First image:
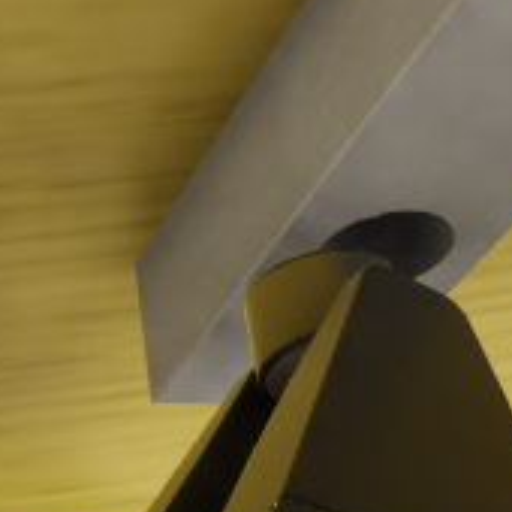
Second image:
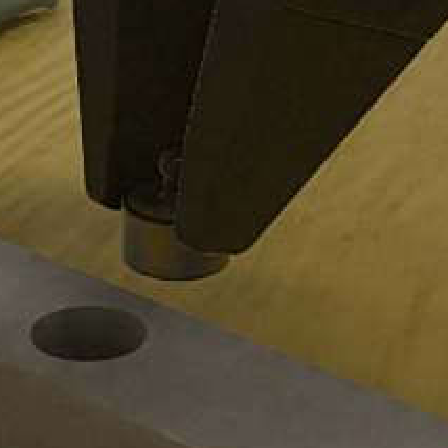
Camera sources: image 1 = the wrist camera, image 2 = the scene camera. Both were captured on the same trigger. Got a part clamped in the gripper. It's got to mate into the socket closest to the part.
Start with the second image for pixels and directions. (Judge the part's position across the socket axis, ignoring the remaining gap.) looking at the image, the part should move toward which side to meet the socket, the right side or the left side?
the left side
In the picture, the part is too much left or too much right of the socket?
Too much right
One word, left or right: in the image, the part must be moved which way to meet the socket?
left
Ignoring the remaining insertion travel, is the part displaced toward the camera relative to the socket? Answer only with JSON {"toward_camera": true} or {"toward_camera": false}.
{"toward_camera": false}
